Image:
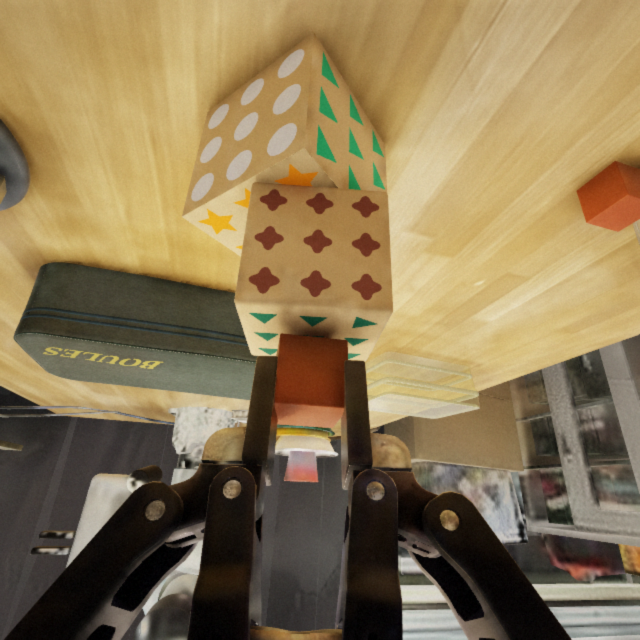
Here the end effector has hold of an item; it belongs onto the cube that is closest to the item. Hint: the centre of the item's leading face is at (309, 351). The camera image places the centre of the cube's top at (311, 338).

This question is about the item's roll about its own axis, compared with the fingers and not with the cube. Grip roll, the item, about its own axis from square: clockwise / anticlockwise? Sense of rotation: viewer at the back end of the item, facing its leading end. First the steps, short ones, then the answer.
Across its leading end, its midline runs from (277, 348) to (340, 354)
Square in the fingers, that would run from (277, 350) to (340, 352)
So it's rolled about 8° clockwise
Answer: Clockwise
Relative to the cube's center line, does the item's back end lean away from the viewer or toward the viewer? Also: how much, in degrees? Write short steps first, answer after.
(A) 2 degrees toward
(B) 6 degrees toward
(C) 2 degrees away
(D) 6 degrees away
If it were straight, the item would be seen about 70° from end-on
It's seen about 64° from end-on
Its back end leans 70 - 64 = 6° toward the viewer, so its leading end points away from the viewer
Answer: B
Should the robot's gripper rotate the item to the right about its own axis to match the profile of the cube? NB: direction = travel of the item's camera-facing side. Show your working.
Across its leading end, its midline runs from (277, 348) to (340, 354)
Matched to the cube, that would run from (277, 350) to (340, 353)
So it's rolled about 7° to the right
Answer: No
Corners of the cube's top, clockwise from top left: (233, 303), (393, 313), (366, 363), (250, 356)
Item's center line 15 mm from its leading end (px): (307, 388)
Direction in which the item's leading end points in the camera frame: [0.02, -0.86, 0.51]
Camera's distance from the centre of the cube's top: 15.0 cm
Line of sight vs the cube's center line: 68 degrees
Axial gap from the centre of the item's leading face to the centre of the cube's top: 6.0 mm
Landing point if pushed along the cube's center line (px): (310, 337)
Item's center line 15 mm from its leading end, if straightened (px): (306, 389)
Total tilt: 6 degrees
